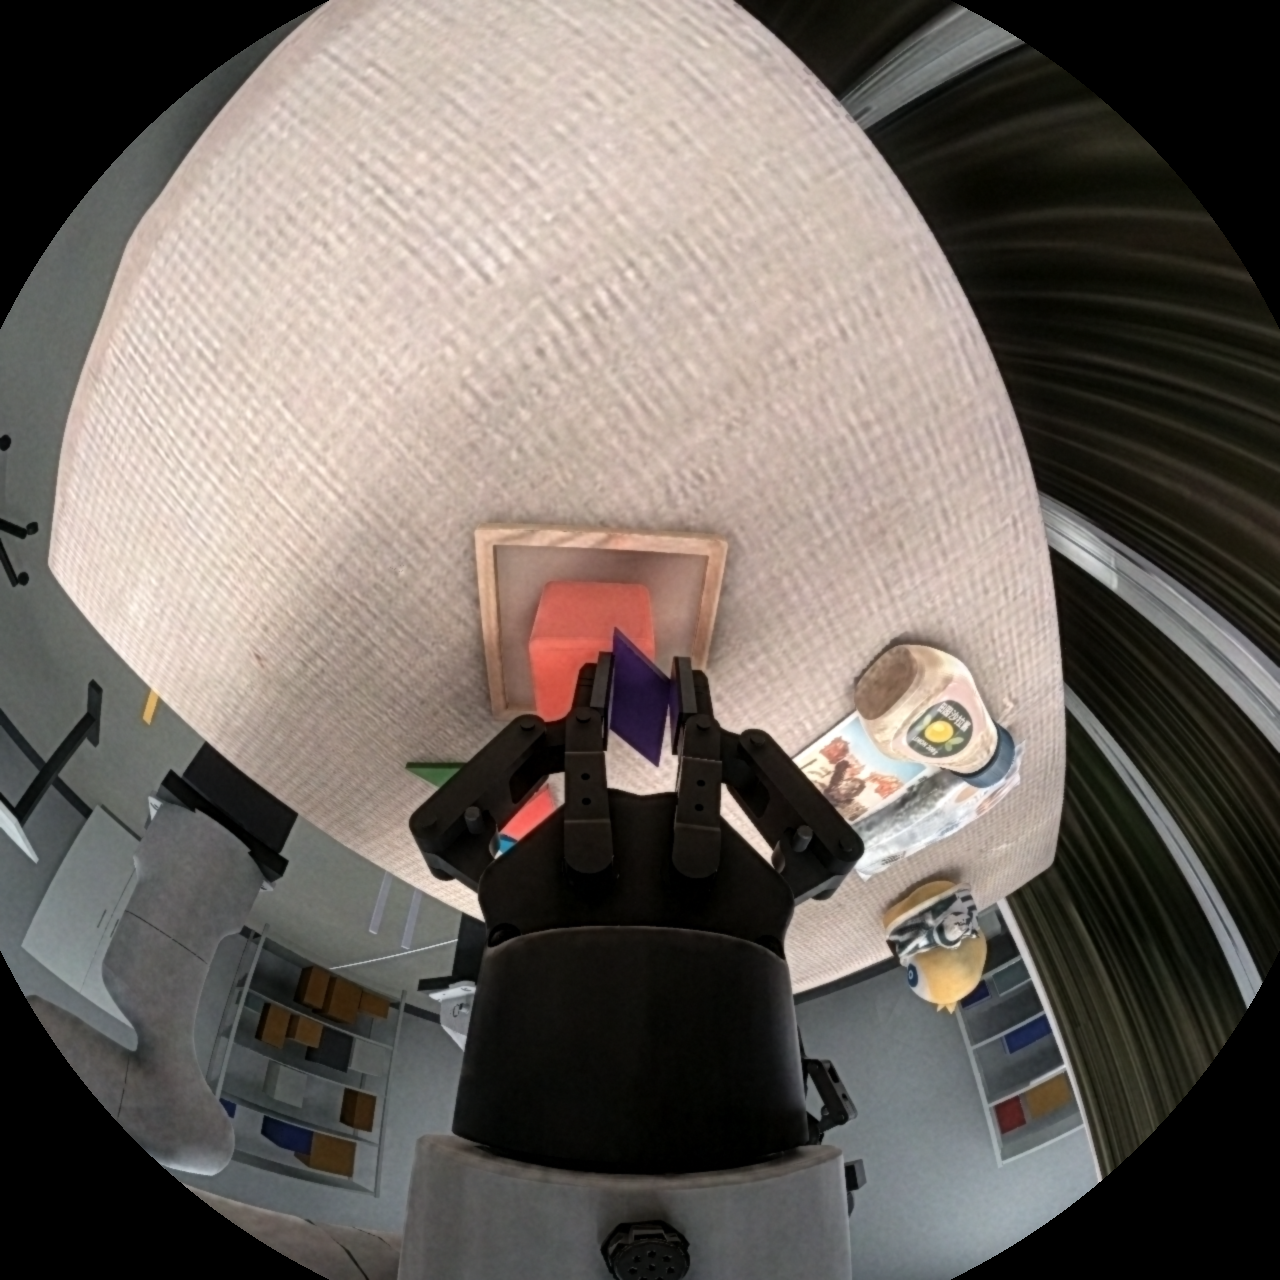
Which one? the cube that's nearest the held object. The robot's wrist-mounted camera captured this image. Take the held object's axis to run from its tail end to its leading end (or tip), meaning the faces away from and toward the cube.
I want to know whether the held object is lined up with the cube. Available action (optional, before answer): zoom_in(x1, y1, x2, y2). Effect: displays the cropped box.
zoom_in(470, 420, 880, 830)
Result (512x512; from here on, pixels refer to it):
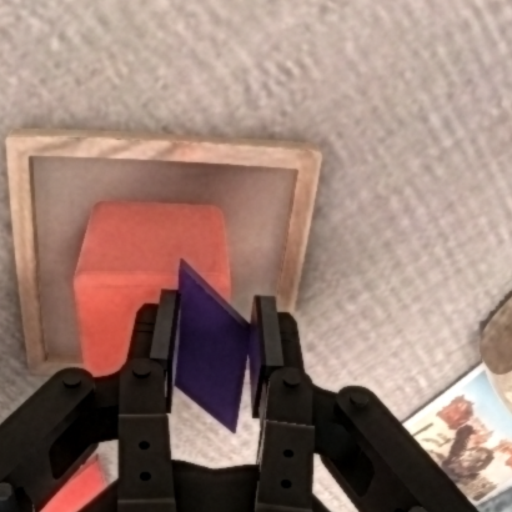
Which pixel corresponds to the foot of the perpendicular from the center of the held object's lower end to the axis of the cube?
(152, 342)
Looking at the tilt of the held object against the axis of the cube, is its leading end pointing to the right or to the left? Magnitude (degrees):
3 degrees right
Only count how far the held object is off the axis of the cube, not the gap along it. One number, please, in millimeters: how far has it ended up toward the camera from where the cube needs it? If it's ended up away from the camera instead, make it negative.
-3 mm
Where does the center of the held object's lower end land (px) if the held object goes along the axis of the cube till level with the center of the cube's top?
(210, 346)
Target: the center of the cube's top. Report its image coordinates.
(152, 339)
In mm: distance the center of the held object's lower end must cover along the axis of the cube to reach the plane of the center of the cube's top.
2 mm
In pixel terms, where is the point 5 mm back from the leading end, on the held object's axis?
(210, 359)
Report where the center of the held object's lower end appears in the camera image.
(210, 349)
